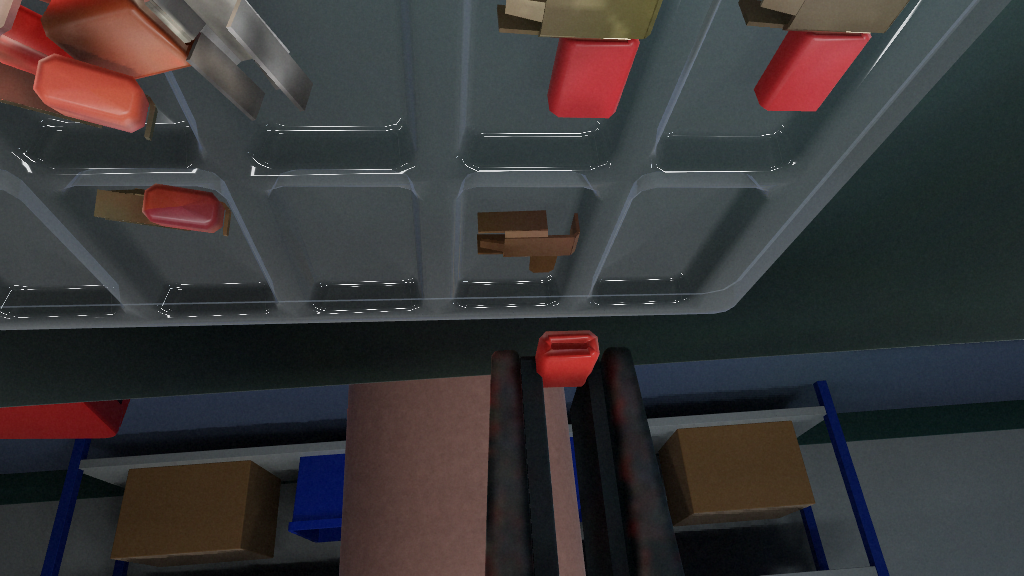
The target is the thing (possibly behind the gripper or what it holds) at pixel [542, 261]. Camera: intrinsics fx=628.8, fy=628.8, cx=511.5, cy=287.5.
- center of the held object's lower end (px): (563, 346)
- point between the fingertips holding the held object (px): (555, 382)
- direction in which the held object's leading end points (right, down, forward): [-0.05, -0.88, 0.47]
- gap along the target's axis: 18.2 mm
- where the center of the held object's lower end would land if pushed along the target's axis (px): (550, 239)

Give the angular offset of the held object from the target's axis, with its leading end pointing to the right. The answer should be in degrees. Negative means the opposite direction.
1

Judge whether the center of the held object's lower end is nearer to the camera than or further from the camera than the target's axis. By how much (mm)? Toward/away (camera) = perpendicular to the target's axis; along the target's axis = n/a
nearer, 6.3 mm

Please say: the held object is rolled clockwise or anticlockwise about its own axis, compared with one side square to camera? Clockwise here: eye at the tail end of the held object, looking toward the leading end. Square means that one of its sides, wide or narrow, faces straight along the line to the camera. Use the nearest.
clockwise
